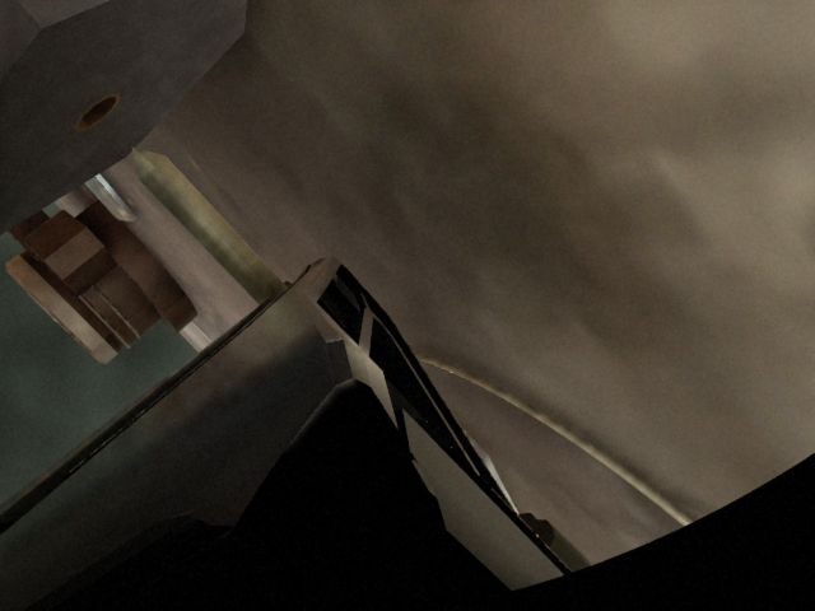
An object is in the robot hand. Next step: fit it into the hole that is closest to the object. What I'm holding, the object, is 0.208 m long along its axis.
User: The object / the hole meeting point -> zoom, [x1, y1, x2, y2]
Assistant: [80, 40, 370, 330]
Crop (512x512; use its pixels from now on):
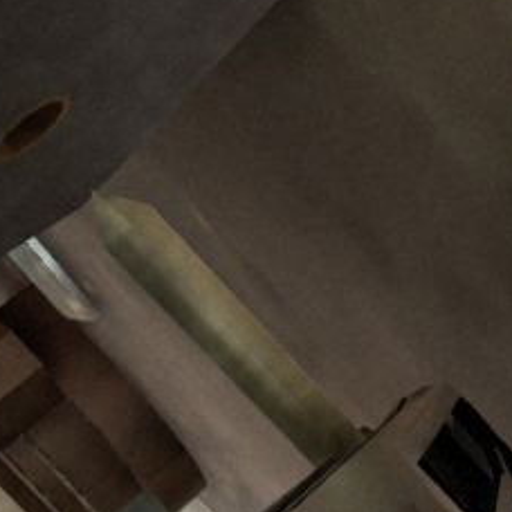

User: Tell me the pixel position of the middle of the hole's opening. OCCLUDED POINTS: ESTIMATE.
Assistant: (30, 128)

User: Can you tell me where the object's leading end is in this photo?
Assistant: (91, 188)

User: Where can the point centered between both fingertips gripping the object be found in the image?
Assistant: (428, 482)

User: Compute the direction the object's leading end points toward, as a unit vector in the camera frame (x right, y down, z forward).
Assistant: [-0.58, -0.69, -0.42]

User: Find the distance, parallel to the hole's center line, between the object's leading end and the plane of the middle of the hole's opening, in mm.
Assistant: 3.2 mm

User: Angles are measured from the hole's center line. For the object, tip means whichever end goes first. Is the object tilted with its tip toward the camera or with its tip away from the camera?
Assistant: It's tilted 15° with its tip toward the camera.

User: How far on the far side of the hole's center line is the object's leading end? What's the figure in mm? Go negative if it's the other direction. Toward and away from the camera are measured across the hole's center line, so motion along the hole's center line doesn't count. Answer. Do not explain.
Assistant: 6.0

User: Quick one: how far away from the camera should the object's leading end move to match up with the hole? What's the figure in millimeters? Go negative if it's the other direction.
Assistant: -6.0

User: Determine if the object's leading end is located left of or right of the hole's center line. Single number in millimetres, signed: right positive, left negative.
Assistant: 0.2
